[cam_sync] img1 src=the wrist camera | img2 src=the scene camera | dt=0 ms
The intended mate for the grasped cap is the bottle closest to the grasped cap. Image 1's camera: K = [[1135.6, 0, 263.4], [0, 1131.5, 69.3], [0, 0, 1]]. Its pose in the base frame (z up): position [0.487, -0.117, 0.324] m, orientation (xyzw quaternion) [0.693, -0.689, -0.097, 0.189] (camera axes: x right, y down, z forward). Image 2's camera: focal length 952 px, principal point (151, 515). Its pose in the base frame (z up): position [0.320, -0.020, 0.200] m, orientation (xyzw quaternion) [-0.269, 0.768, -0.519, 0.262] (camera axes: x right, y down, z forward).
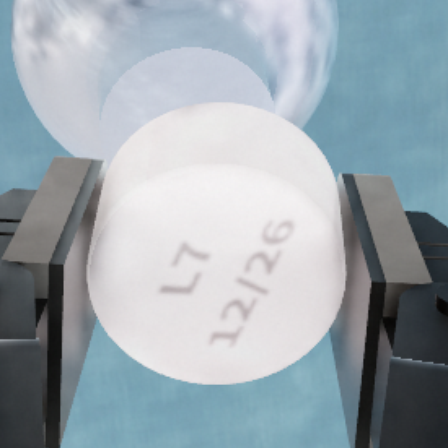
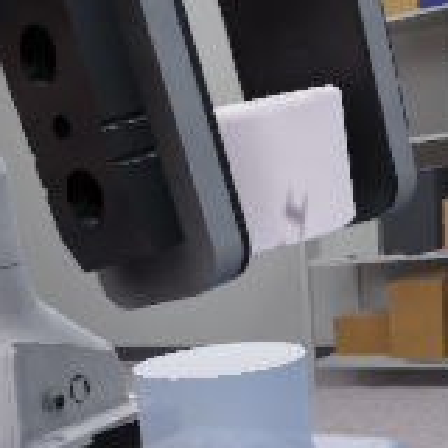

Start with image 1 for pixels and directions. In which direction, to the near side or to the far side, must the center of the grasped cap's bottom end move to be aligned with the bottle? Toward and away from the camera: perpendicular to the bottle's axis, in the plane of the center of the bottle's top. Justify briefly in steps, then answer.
Image 1: leading end at (220, 209), bottle at (189, 129)
Image 2: leading end at (241, 238), bottle at (219, 359)
Let g be the gap along the axis, d the offset away from image 1's camera, and s the offset to the right in image 1
s ≈ 2.5 mm
In image 1 it looks 11.3 mm out along the axis: 0.45 g + 0.89 d - 0.01 s = 11.3
In image 2 it looks 16.7 mm out along the axis: 0.98 g - 0.09 d + 0.15 s = 16.7
Solving: g = 17.0 mm, d = 4.1 mm
So: Near side

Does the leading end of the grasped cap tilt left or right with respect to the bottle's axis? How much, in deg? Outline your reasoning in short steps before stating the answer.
Leading end at (220, 209)
10 mm back along its center line: (218, 248)
If it were straight, that would be at (227, 248)
The difference has a component of 8.5 px left
At about 7.9 px/mm, that's 8.5 / 7.9 = 1.1 mm
Its back end leans asin(1.1 / 10) = 6° that way, so its leading end points right
So: Right, 6°

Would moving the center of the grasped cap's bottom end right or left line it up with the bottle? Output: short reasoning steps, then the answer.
Leading end at (220, 209), bottle at (189, 129)
Gap along the axis ≈ 17.0 mm
Pushed straight on, it lands at (209, 151)
Its miss has a component of 16.8 px right
Scale that way ≈ 6.79 px/mm
Offset = 16.8 / 6.79 = 2.5 mm
So: Left
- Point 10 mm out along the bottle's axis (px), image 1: (193, 161)
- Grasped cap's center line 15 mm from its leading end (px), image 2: (223, 127)
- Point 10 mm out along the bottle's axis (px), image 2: (212, 291)
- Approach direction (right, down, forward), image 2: [0.12, 0.94, 0.32]
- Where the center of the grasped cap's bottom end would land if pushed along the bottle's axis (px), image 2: (251, 355)
